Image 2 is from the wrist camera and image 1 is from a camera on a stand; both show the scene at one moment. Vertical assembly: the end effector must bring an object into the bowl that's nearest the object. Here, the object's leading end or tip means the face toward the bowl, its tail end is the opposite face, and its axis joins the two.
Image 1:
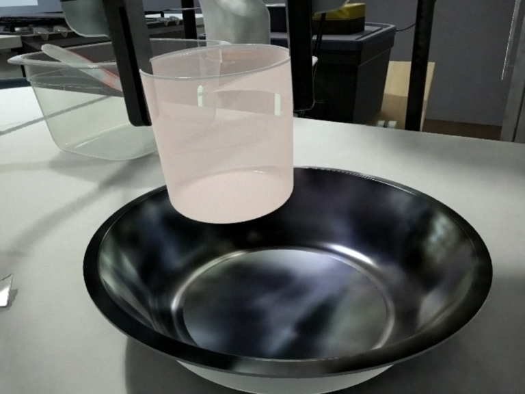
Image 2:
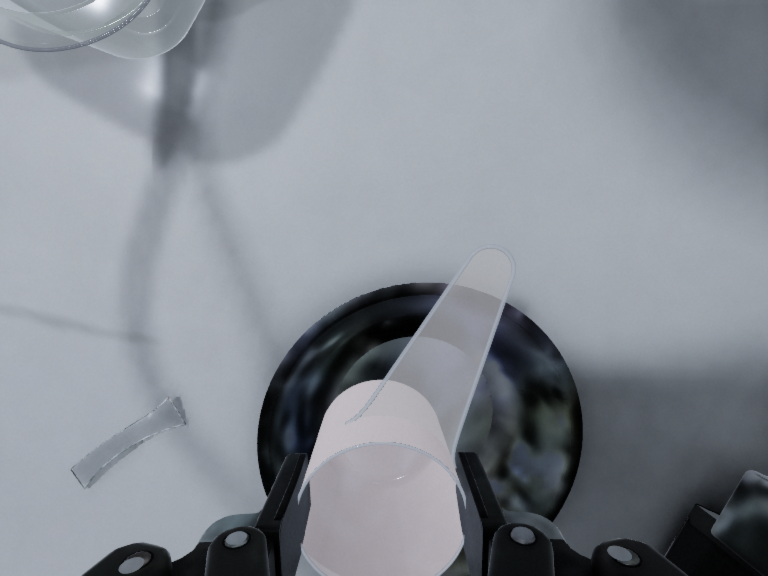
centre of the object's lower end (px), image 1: (232, 194)
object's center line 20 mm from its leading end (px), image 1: (226, 143)
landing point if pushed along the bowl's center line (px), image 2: (379, 421)
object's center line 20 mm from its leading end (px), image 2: (380, 462)
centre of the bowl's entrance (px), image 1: (283, 230)
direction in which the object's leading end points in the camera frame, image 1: [0.07, 0.88, 0.47]
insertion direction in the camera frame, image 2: [-0.07, -0.14, 0.99]
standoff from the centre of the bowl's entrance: 9.0 mm
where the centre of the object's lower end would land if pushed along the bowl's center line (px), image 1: (233, 217)

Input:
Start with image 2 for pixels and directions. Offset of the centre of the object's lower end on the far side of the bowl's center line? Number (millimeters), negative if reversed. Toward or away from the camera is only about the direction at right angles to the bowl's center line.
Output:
-14.1

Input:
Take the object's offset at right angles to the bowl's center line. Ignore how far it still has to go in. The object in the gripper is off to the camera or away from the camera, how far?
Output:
To the camera, 14.1 mm.

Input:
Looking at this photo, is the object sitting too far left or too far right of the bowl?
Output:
It's sitting too far left.

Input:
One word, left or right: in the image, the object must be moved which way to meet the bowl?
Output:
right

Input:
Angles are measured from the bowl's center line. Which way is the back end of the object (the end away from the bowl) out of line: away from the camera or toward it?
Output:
Away from the camera

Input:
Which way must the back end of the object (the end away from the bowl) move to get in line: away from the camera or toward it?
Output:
Toward it
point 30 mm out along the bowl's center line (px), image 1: (283, 147)
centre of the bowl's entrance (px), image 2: (424, 444)

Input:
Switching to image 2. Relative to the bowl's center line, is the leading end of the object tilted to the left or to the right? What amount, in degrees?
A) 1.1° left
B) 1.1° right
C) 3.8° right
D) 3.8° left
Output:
C

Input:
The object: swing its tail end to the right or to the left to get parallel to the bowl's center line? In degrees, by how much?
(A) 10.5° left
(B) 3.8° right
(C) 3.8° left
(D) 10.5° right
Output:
B
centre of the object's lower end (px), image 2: (380, 431)

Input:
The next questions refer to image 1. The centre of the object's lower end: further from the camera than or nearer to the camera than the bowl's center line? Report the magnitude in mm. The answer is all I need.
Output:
11.1 mm further

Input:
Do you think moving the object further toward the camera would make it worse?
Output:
No
